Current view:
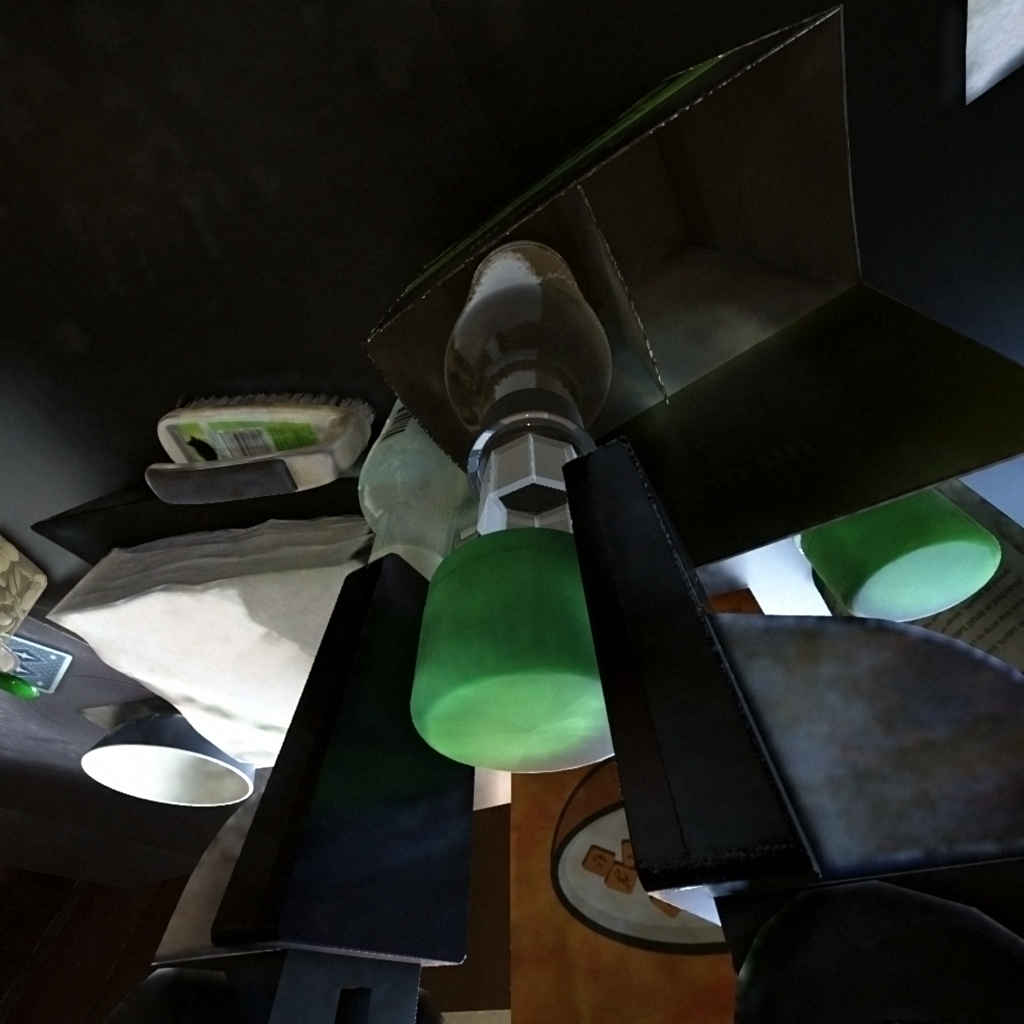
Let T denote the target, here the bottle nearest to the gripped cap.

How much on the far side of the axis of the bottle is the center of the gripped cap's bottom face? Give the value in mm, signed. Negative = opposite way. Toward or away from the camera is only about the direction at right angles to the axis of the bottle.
-3.7
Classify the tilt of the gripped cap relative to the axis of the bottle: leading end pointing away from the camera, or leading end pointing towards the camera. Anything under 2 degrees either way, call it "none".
none
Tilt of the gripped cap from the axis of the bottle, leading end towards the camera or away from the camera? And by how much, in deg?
towards, 1 degree
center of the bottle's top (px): (536, 525)
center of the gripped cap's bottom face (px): (526, 598)
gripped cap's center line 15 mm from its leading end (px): (532, 710)
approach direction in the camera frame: [0.00, -0.63, 0.78]
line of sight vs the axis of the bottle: 41 degrees
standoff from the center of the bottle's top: 19.1 mm
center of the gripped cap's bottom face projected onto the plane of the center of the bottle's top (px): (523, 508)
